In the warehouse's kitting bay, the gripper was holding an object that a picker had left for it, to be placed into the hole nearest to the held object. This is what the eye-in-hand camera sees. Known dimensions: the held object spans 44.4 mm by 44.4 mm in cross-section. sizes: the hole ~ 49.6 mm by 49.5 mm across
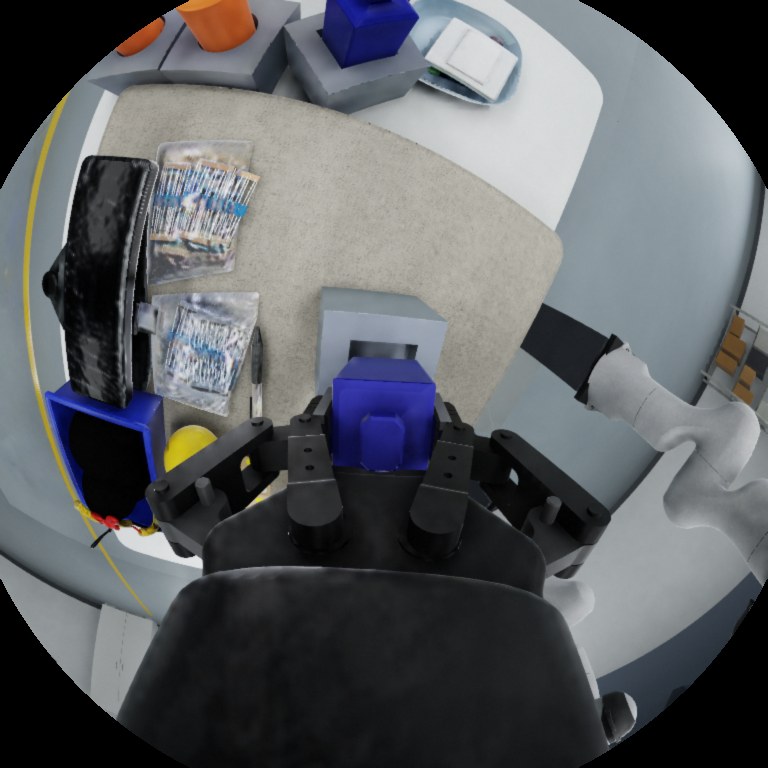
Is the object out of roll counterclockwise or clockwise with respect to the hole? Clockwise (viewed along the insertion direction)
counterclockwise
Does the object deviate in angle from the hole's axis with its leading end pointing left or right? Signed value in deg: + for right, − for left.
5
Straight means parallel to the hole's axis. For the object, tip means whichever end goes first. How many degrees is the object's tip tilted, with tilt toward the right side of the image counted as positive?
5°
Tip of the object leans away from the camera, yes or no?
Yes
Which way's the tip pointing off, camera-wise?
Away from the camera.
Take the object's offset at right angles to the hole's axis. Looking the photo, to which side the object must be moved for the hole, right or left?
Right
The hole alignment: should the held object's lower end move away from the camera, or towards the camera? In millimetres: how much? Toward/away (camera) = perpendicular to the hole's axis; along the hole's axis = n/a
3 mm towards
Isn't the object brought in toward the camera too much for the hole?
No
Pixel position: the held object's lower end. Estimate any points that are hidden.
(383, 389)
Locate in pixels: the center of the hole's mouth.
(379, 373)
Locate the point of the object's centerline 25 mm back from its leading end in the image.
(383, 399)
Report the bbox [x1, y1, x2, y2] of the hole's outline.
[343, 339, 418, 401]
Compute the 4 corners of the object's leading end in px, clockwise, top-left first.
(352, 356), (417, 359), (412, 421), (350, 418)
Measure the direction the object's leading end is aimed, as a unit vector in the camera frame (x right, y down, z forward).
[0.01, -0.21, 0.98]
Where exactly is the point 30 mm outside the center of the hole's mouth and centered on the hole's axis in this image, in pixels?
(389, 395)
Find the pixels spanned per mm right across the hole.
1.4
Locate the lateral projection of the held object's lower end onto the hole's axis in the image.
(384, 384)
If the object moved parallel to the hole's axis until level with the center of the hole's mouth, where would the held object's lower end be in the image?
(378, 378)
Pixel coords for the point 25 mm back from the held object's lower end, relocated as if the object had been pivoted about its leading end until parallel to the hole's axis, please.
(392, 411)
